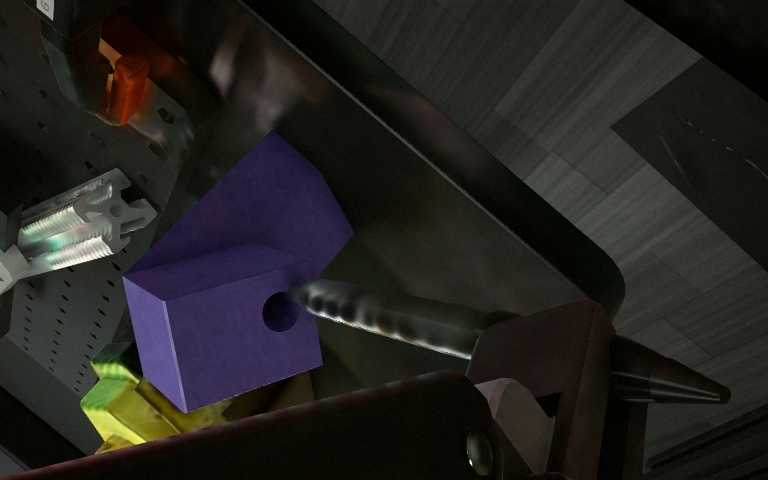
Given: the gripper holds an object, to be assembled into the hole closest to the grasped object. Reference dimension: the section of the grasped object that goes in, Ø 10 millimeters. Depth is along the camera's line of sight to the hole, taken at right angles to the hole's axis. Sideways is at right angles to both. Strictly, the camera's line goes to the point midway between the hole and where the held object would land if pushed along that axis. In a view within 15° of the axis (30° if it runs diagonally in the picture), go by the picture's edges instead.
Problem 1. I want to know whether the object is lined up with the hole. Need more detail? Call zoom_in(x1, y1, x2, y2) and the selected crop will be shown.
zoom_in(250, 230, 380, 360)
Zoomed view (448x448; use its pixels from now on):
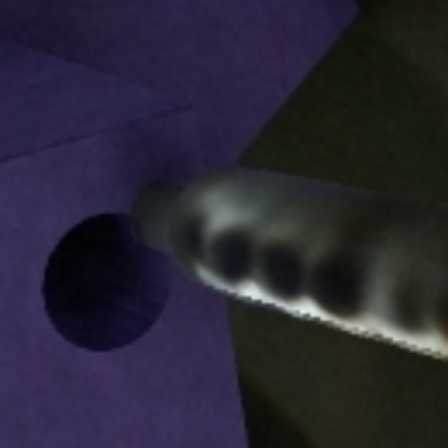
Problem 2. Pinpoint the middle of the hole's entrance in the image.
(107, 282)
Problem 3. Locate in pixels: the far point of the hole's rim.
(164, 306)
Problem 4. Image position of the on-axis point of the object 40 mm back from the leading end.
(385, 267)
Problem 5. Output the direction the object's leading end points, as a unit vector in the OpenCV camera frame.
[-0.47, -0.04, 0.88]
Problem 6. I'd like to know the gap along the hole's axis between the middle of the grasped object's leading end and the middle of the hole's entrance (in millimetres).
2 mm
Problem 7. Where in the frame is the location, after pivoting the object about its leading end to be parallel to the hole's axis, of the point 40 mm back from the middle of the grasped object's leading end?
(423, 321)
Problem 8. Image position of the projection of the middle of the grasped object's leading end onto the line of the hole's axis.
(116, 286)
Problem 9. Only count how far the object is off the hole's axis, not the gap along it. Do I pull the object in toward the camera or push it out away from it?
Pull it in toward the camera, 1 mm.
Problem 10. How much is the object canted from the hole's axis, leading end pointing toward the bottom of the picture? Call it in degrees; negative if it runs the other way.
3
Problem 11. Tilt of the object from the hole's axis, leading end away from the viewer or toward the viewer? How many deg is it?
Away, 7°
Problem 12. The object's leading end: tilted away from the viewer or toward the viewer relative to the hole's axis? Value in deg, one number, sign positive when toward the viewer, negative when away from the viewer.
-7
